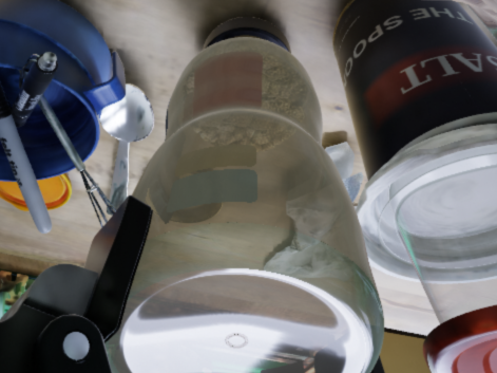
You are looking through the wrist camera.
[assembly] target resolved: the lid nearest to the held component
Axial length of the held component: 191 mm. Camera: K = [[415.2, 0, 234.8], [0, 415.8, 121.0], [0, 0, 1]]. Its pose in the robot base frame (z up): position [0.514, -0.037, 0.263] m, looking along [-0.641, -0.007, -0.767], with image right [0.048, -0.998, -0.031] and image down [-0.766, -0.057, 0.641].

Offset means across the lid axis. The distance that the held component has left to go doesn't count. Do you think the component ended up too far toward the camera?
Yes

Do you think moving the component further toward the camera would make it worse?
Yes

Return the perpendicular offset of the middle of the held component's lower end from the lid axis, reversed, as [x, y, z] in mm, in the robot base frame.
[-2.6, -0.5, 0.0]

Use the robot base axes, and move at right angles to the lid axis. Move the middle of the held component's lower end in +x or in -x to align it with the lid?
-x

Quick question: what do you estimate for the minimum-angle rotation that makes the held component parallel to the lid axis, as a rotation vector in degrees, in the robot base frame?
[0, -11, 0]

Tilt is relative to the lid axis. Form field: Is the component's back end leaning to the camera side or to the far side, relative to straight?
The back end leans 11° to the camera side.

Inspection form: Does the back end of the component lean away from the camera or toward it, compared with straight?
The back end leans 11° toward the camera.

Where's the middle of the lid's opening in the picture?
(246,69)

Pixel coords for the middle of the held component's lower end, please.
(245,76)

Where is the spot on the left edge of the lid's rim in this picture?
(203,68)

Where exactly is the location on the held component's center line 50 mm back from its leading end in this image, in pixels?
(245,111)

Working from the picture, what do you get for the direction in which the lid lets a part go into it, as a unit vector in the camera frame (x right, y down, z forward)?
[0.03, -0.64, 0.77]

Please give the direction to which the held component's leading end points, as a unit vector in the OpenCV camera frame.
[0.03, -0.49, 0.87]

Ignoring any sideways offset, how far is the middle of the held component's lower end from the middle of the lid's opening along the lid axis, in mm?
12.8 mm

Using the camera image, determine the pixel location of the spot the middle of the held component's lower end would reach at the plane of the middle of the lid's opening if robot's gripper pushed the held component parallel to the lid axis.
(245,66)

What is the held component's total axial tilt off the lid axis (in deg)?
11°
